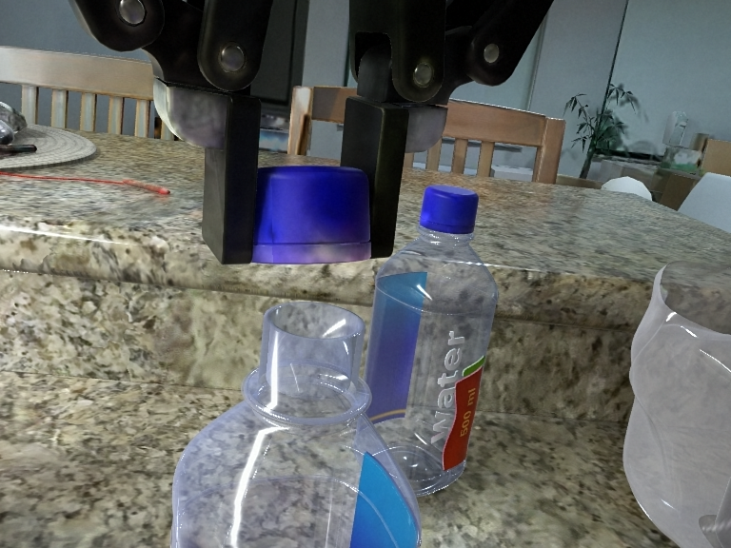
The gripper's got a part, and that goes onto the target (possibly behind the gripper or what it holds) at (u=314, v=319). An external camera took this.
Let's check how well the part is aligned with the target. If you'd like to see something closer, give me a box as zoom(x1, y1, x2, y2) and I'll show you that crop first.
zoom(200, 90, 490, 380)
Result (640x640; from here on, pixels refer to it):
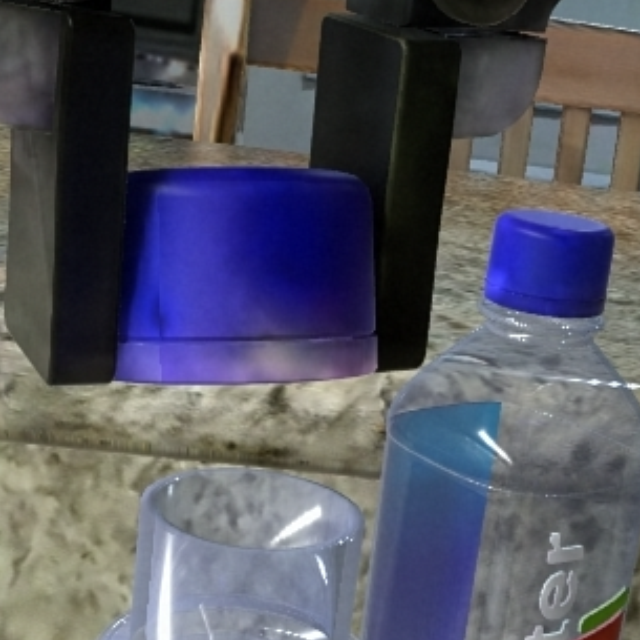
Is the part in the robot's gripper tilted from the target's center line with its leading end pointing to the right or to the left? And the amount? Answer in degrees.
7° right
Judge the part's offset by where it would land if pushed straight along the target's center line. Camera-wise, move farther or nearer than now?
Nearer
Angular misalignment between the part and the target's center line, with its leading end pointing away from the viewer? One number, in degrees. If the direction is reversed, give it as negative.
-12
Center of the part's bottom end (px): (236, 373)
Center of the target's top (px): (253, 508)
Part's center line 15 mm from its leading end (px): (233, 235)
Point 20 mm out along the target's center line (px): (271, 336)
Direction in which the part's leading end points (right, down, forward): [0.01, 0.99, 0.10]
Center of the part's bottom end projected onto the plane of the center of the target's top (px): (224, 500)
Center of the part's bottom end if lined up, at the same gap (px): (266, 379)
